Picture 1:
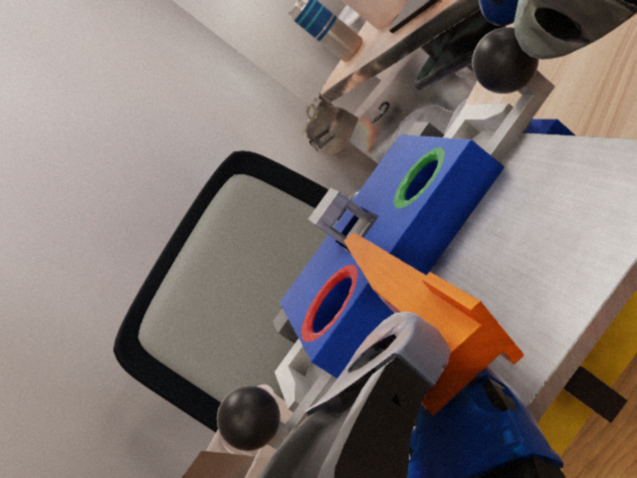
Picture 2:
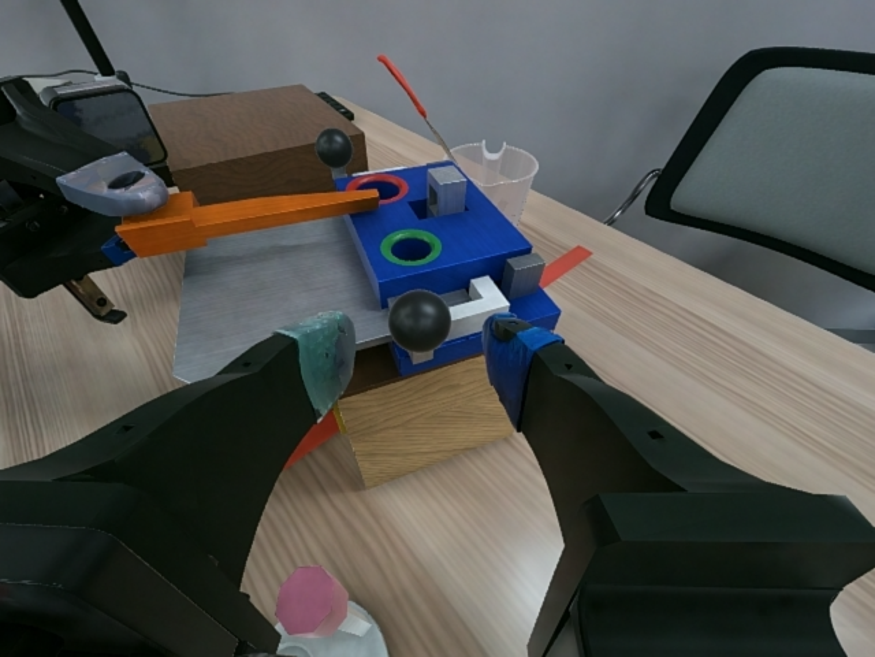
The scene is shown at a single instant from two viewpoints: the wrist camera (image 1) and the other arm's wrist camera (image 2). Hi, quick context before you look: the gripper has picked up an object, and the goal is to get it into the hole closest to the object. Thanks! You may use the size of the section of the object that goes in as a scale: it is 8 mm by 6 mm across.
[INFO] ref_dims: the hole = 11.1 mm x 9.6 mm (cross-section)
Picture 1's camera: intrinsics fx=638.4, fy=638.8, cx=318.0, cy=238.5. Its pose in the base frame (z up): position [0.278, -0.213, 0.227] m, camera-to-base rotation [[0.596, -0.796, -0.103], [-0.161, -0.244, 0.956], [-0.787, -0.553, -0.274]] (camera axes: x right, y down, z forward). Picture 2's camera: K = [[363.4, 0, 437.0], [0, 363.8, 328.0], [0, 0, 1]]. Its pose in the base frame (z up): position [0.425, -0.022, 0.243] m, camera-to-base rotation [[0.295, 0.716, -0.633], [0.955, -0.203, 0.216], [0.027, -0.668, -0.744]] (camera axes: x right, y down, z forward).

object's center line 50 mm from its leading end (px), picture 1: [402, 276]
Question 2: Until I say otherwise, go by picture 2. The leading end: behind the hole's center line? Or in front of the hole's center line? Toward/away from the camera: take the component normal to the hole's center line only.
behind
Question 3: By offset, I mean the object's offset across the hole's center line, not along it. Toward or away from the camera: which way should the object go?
Toward the camera
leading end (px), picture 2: [378, 198]
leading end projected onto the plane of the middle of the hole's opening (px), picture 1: [337, 231]
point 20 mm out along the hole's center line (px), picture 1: [364, 234]
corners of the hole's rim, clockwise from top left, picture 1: [346, 206], [368, 223], [354, 243], [331, 227]
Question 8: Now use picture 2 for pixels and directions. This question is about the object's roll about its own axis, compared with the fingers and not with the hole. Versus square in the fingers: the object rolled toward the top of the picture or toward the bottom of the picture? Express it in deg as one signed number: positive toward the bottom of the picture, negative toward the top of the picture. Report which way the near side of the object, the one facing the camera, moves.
14
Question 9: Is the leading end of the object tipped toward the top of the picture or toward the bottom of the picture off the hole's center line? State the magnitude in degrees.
0°
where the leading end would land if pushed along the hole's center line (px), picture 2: [429, 190]
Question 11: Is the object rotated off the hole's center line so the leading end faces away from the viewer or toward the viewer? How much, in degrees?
away, 1°
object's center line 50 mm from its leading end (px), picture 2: [269, 217]
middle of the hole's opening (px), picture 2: [433, 200]
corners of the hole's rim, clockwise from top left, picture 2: [429, 184], [437, 193], [436, 215], [429, 205]
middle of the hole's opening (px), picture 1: [350, 225]
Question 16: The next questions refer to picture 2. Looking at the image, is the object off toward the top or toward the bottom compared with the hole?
It's off toward the top of the image.
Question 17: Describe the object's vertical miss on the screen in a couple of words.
Too far up
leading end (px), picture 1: [355, 244]
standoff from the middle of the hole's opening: 2.65 cm
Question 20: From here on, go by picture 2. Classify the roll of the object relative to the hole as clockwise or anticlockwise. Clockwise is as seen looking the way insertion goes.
clockwise
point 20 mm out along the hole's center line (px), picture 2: [394, 206]
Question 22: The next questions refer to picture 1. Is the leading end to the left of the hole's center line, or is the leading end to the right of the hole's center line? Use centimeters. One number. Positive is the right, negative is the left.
-0.51
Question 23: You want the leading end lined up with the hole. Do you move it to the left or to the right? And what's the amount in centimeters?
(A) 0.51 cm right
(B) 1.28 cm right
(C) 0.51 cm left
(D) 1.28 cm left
A
